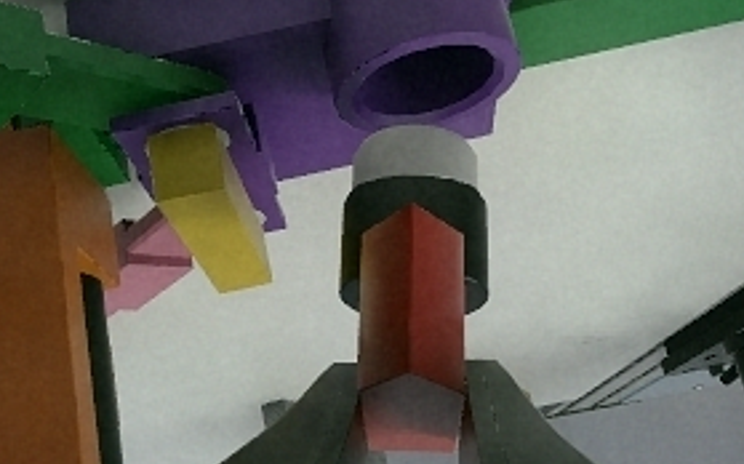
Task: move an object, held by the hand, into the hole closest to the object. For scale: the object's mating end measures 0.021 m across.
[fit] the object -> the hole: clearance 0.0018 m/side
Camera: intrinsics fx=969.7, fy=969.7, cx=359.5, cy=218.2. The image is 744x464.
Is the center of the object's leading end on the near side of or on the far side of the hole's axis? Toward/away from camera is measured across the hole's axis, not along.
near side

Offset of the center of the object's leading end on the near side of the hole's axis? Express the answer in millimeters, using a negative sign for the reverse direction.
3.2

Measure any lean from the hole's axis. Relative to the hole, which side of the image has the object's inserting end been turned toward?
Right

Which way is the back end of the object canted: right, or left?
It's canted left.

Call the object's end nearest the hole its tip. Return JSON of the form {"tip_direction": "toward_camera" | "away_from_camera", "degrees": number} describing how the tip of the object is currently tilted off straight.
{"tip_direction": "away_from_camera", "degrees": 6}
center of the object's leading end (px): (415, 151)
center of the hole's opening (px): (428, 88)
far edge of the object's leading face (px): (422, 179)
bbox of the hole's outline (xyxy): [355, 46, 502, 124]
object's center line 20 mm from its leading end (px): (414, 260)
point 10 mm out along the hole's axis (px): (442, 137)
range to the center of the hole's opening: 17.4 cm
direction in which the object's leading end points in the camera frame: [0.04, -0.91, 0.42]
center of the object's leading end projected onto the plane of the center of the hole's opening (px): (399, 87)
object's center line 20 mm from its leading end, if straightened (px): (443, 260)
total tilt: 14°
